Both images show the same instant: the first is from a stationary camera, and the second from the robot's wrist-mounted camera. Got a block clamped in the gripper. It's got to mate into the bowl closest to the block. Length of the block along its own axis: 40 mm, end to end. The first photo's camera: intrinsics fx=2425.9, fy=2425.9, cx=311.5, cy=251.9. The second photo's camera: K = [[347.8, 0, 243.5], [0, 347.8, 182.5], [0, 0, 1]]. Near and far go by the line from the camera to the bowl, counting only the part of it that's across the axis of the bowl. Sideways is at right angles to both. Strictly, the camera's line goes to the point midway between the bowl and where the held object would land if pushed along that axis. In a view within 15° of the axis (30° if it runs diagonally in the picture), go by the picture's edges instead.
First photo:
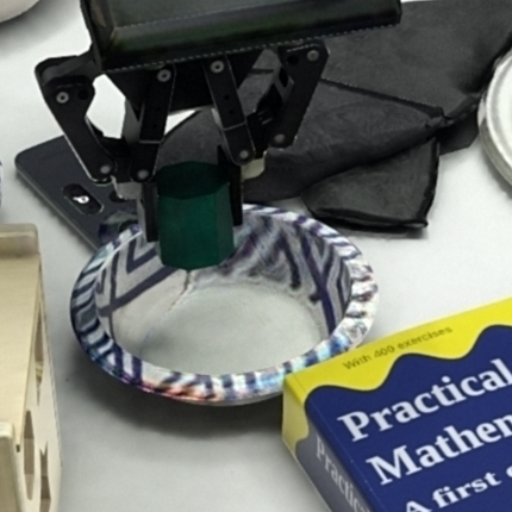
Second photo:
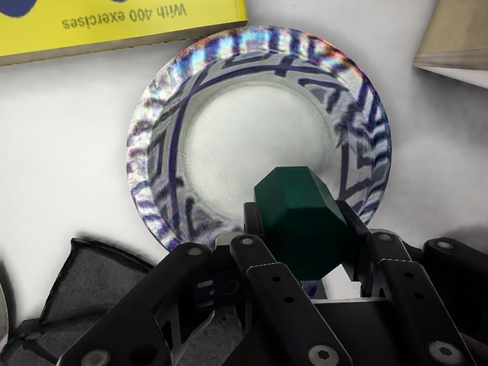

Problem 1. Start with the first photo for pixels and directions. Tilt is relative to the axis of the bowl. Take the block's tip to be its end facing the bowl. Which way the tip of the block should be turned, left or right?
It should be turned to the left.
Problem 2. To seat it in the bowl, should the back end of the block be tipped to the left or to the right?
right
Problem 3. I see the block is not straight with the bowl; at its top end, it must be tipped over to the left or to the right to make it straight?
It must be tipped to the right.
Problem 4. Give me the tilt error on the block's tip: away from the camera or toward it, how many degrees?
Toward the camera, 8°
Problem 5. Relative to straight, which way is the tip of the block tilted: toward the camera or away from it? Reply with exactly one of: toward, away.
toward
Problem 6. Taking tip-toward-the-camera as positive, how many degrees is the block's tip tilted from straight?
8 degrees
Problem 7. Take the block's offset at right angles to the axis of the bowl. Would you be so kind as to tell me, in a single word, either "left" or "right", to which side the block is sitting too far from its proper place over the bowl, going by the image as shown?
left
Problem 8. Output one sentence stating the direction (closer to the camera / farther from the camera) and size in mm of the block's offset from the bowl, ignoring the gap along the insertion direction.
The block is 5.3 mm farther from the camera.
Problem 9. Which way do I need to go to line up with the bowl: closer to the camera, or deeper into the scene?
Closer to the camera.
